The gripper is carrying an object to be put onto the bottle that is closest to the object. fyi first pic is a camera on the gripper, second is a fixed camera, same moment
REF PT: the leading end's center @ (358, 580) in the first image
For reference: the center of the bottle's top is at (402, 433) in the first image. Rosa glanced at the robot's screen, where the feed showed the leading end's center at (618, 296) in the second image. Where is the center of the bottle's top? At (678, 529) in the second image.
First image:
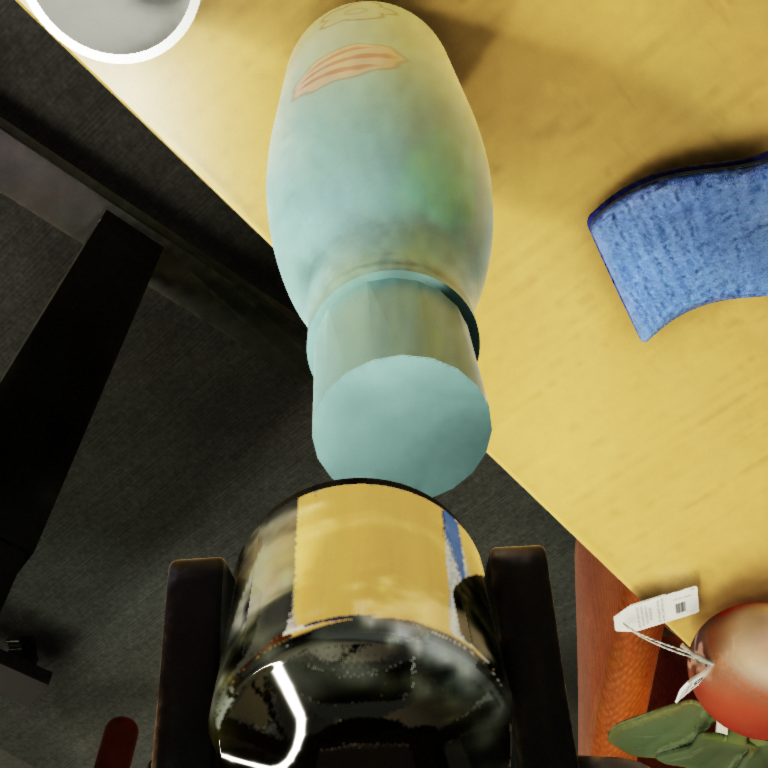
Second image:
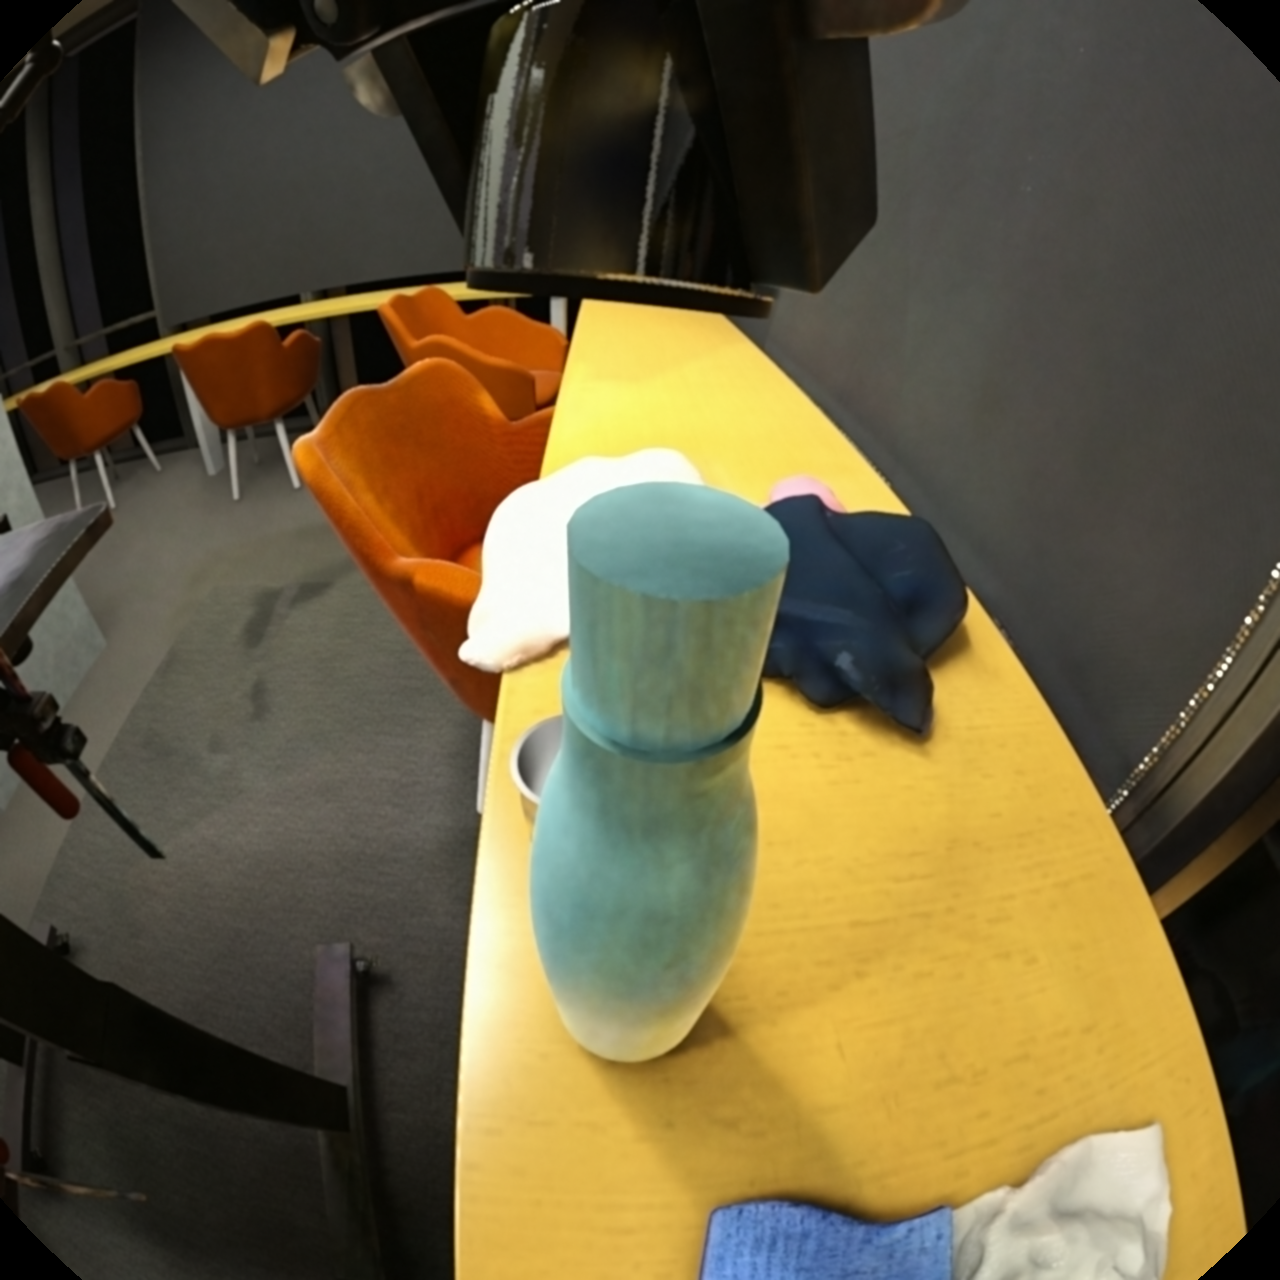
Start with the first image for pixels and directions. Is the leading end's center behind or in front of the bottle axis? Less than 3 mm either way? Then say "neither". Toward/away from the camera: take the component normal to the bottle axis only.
behind

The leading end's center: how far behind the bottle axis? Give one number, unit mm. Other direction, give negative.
4.4

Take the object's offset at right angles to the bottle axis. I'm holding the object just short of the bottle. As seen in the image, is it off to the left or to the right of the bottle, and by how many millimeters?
To the left, 8.5 mm

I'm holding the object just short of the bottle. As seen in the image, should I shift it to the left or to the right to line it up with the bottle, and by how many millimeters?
To the right, 8.5 mm

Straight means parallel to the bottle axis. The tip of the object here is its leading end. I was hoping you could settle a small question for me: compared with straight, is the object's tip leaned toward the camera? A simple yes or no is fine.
No

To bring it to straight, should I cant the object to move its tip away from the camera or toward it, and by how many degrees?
Tip toward the camera, 6°
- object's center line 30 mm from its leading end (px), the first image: (366, 732)
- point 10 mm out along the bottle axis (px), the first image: (405, 467)
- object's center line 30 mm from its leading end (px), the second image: (650, 67)
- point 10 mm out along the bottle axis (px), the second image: (684, 465)
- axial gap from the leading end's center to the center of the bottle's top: 32.0 mm
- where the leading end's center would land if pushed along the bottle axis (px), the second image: (612, 521)
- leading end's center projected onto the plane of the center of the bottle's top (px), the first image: (356, 456)

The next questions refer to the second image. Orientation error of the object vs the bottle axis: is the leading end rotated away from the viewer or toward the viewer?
toward

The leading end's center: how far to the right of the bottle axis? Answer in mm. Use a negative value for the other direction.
-9.5

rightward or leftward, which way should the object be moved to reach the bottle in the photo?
rightward
